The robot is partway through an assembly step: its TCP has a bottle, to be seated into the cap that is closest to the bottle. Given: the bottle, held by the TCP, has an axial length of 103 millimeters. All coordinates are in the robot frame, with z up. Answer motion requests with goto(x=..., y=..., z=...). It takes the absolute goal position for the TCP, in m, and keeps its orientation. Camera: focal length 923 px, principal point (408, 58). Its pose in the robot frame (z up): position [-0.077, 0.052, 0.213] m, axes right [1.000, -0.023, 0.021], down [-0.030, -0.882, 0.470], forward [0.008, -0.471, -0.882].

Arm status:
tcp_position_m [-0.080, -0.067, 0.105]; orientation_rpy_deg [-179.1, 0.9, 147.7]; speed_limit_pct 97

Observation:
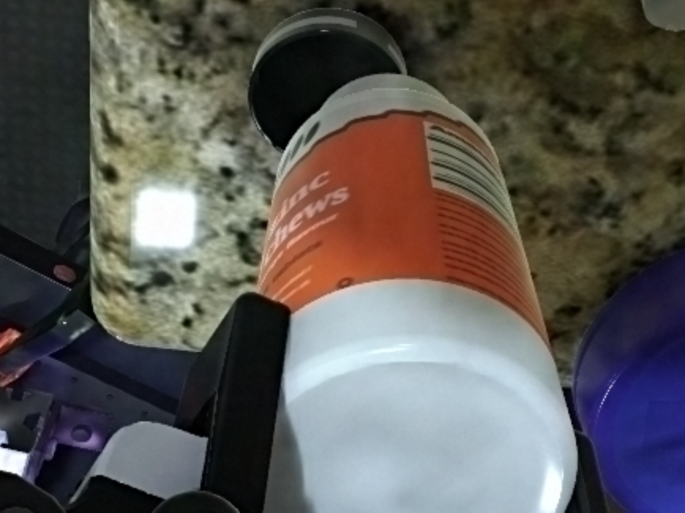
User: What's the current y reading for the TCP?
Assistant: -0.067
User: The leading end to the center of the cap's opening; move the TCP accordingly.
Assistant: goto(x=-0.094, y=-0.060, z=0.097)
